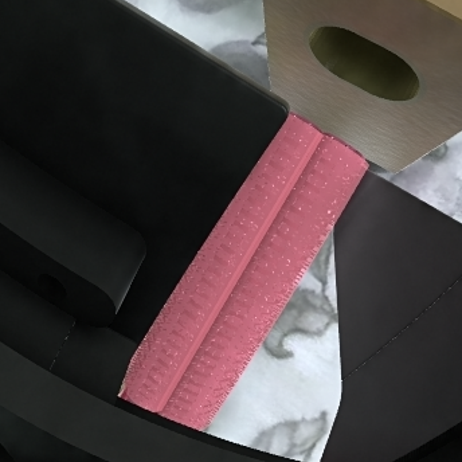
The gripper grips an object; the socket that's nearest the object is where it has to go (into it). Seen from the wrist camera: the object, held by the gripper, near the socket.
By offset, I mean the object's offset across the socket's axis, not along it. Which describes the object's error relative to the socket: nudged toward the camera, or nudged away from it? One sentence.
It's nudged away from the camera.
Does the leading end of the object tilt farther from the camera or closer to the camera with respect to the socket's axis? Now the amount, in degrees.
closer, 8.4 degrees
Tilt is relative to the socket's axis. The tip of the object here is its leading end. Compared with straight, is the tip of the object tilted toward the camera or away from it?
The tip is tilted 8.4° toward the camera.
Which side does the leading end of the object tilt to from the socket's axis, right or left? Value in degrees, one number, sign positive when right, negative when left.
+2.3
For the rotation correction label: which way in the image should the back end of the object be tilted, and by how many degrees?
Right, 2.3°
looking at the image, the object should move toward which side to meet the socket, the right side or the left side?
the right side
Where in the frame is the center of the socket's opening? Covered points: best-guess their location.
(362, 66)
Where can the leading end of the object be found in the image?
(322, 134)
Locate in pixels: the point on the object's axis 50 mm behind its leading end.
(221, 304)
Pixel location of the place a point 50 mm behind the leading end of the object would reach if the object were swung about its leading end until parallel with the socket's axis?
(224, 316)
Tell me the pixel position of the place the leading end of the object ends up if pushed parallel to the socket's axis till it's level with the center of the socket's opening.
(353, 77)
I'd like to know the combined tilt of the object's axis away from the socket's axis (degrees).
8.7 degrees
